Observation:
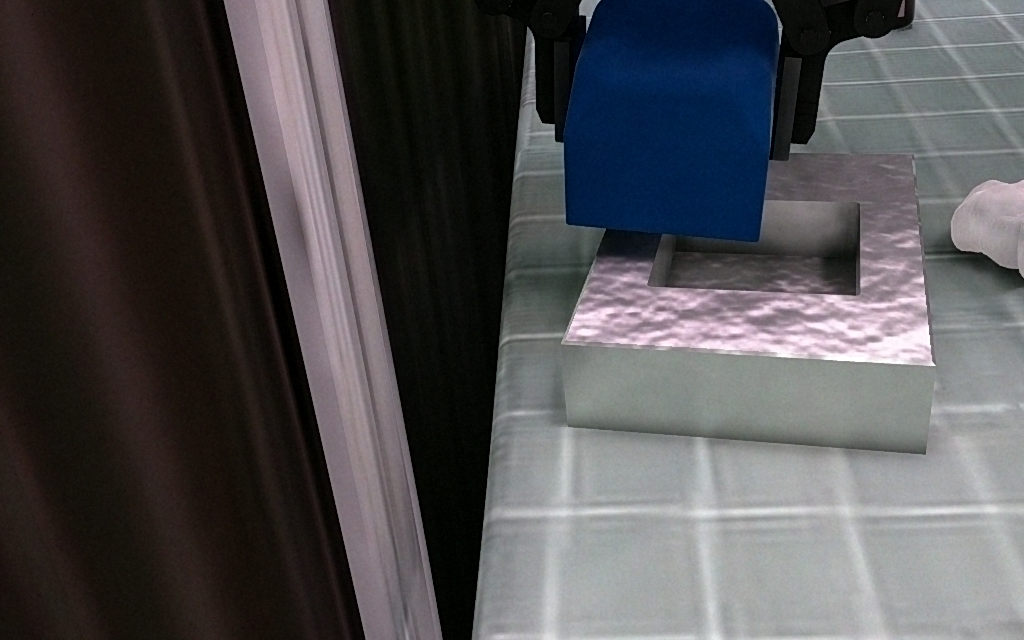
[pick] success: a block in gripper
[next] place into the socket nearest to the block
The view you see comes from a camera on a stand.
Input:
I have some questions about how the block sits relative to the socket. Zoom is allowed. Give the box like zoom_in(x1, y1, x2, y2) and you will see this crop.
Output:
zoom_in(390, 0, 990, 600)
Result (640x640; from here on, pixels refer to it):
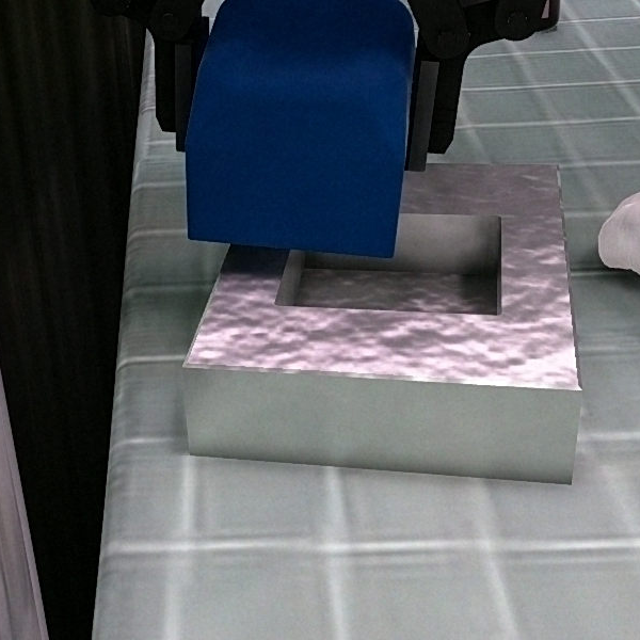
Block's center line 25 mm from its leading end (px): [303, 122]
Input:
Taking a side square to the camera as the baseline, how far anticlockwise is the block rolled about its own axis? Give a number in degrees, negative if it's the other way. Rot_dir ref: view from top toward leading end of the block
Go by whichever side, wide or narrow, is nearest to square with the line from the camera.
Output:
-5
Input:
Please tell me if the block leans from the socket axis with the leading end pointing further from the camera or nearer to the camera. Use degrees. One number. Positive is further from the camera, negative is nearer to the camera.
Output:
12
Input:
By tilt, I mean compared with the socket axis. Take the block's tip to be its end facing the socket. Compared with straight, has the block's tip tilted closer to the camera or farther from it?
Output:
Farther from the camera.
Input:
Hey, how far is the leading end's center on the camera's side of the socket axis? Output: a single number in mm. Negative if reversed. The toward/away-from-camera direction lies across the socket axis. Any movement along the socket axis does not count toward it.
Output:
-17.1
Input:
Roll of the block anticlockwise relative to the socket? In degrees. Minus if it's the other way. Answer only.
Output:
1
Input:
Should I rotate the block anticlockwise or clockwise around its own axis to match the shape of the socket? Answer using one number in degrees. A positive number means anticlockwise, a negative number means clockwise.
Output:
-1
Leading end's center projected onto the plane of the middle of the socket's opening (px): [301, 235]
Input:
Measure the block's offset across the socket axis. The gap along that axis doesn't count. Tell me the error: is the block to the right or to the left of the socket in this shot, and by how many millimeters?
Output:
To the left, 29.2 millimeters
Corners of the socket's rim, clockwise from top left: [302, 211], [501, 215], [501, 315], [273, 305]
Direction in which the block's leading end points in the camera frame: [0.06, 0.72, 0.69]
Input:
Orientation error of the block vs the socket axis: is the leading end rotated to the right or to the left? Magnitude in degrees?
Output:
4 degrees left
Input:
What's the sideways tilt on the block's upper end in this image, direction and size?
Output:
Right, 4°
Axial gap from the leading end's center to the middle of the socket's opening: 17.4 mm
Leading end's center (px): [300, 187]
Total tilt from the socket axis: 13 degrees
